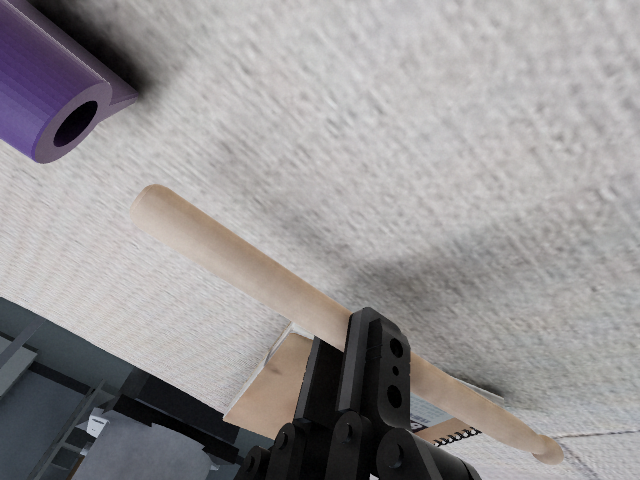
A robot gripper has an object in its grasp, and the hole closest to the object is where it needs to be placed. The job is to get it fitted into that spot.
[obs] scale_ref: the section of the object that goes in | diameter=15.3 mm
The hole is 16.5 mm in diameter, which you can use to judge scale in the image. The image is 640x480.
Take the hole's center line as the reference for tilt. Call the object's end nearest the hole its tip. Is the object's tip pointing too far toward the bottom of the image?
Yes
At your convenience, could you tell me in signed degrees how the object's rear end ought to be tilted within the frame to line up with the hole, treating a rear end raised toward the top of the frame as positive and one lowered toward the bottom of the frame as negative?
-3°
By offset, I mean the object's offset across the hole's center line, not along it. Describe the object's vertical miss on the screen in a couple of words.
Too far down
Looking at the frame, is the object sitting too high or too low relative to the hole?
Too low
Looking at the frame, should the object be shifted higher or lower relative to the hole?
Higher
